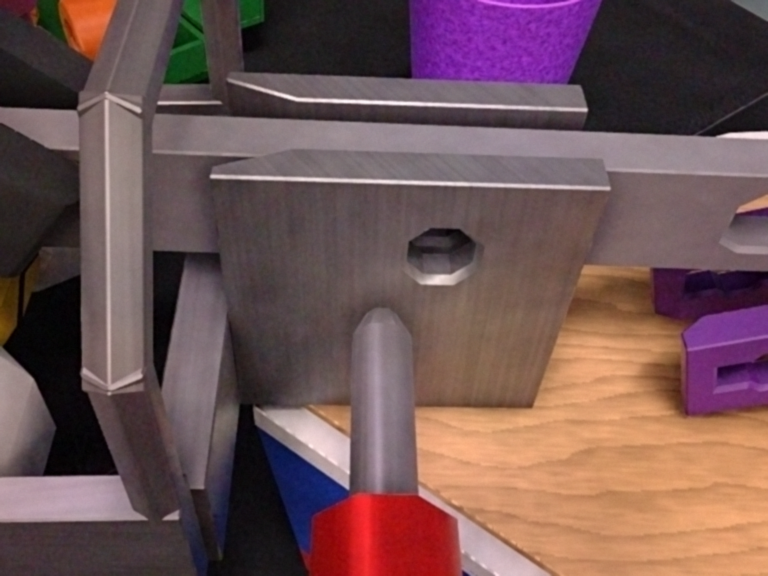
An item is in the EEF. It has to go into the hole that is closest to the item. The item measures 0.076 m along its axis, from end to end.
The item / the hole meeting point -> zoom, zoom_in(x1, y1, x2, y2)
zoom_in(200, 210, 520, 530)
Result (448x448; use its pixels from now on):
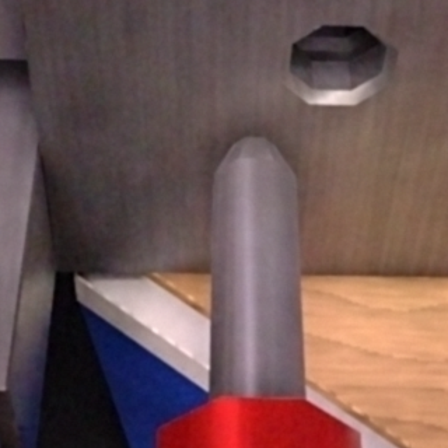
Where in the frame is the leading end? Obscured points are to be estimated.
[253, 149]
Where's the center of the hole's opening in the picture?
[338, 65]
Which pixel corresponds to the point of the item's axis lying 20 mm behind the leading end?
[255, 312]
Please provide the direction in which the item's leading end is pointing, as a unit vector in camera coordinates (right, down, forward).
[-0.01, -0.70, 0.71]
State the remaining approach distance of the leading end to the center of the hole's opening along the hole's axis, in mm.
3.0 mm
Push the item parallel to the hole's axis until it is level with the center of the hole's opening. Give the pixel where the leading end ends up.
[253, 127]
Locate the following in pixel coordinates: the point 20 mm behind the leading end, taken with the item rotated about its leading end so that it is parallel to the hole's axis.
[256, 323]
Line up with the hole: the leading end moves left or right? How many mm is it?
8.8 mm right
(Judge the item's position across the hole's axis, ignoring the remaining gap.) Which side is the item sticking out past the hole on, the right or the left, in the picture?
left
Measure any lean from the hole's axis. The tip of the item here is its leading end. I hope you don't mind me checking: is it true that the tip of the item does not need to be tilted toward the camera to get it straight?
No
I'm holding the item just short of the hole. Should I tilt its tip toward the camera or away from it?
Toward the camera.
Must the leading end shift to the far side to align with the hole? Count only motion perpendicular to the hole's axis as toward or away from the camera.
No
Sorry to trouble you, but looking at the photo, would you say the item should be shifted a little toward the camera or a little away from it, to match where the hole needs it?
toward
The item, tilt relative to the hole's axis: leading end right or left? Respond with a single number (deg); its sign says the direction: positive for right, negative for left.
0
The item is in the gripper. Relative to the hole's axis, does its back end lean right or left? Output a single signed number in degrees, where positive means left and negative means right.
0
